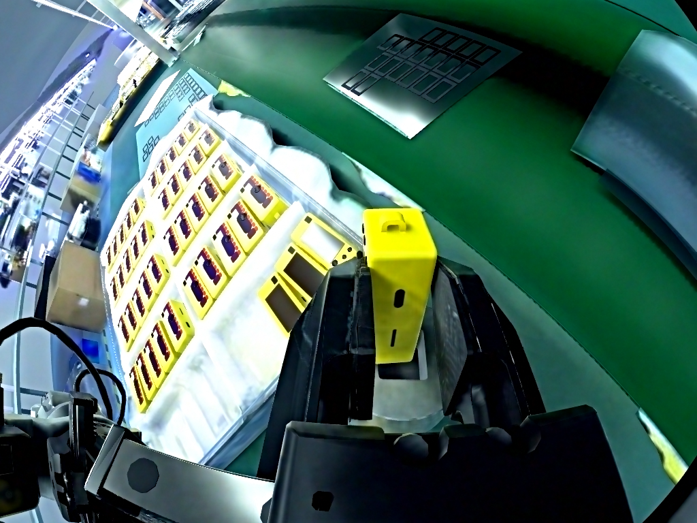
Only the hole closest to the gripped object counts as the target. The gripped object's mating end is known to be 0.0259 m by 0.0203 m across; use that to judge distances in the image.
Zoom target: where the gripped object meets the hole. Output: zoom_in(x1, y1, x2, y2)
zoom_in(250, 180, 540, 470)
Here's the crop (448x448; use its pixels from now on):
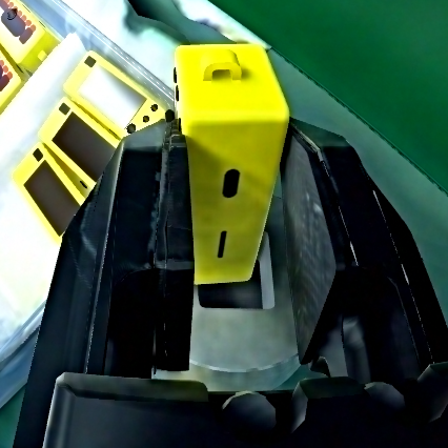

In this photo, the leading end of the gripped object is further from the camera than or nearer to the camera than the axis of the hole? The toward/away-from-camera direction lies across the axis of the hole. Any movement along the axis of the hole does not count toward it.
further

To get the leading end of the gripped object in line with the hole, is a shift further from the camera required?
no

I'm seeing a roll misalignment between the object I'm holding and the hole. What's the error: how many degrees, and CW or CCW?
6° CCW

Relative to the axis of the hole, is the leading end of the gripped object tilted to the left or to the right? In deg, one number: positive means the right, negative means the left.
1

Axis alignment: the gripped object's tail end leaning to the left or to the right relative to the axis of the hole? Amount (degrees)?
left, 1°

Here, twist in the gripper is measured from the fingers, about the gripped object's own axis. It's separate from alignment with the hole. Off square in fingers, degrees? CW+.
-5°

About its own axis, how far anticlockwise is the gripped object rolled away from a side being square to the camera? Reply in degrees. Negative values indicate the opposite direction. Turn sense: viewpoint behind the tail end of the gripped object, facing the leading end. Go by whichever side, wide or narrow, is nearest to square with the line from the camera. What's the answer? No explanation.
12
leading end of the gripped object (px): (210, 248)
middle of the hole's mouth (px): (235, 267)
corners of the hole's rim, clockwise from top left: (198, 228), (267, 230), (275, 308), (197, 307)
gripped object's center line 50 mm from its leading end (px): (225, 114)
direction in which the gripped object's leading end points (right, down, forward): [0.03, 0.75, 0.66]
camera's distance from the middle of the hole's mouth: 13.7 cm
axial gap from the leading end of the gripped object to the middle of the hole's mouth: 1 mm
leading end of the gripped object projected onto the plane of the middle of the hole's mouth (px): (209, 250)
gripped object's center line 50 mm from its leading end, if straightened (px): (230, 115)
